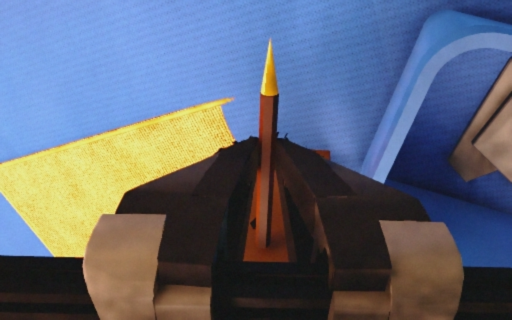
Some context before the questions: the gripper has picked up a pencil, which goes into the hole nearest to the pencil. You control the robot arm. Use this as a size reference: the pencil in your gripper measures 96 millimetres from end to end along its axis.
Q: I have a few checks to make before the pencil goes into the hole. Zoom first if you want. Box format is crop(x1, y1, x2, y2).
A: crop(200, 180, 340, 320)
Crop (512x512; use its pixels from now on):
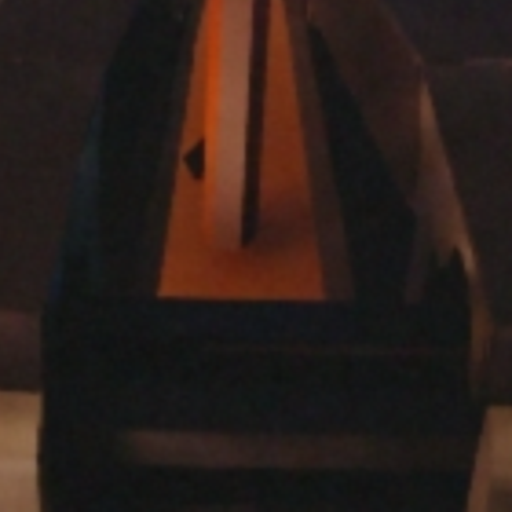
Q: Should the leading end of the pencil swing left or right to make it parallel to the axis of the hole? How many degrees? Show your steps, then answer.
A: Leading end at (229, 234)
30 mm back along its center line: (239, 47)
If it were straight, that would be at (200, 48)
The difference has a component of 38.5 px right
At about 8.55 px/mm, that's 38.5 / 8.55 = 4.5 mm
Its tail end leans asin(4.5 / 30) = 9° that way, so its leading end points left
Answer: Right, 9°
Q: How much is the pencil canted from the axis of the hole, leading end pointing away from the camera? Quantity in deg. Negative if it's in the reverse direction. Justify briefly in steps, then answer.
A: If it were straight, the pencil would be seen about 46° from end-on
It's seen about 46° from end-on
Its tail end leans 46 - 46 = 0°
Answer: 0
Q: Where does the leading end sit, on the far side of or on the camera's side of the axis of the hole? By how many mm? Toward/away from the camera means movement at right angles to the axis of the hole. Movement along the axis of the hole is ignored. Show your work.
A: Leading end at (229, 234), hole at (218, 158)
Gap along the axis ≈ 2.1 mm
Pushed straight in, it lands at (231, 246)
Its miss has a component of 89.4 px towards the camera
Scale that way ≈ 5.16 px/mm
Offset = 89.4 / 5.16 = 17.3 mm
Answer: Camera's side, 17.3 mm
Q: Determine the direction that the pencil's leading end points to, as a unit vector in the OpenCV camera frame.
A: [-0.03, 0.84, 0.54]
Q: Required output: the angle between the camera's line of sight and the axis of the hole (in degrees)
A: 49°
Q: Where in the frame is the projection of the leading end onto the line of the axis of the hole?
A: (216, 146)
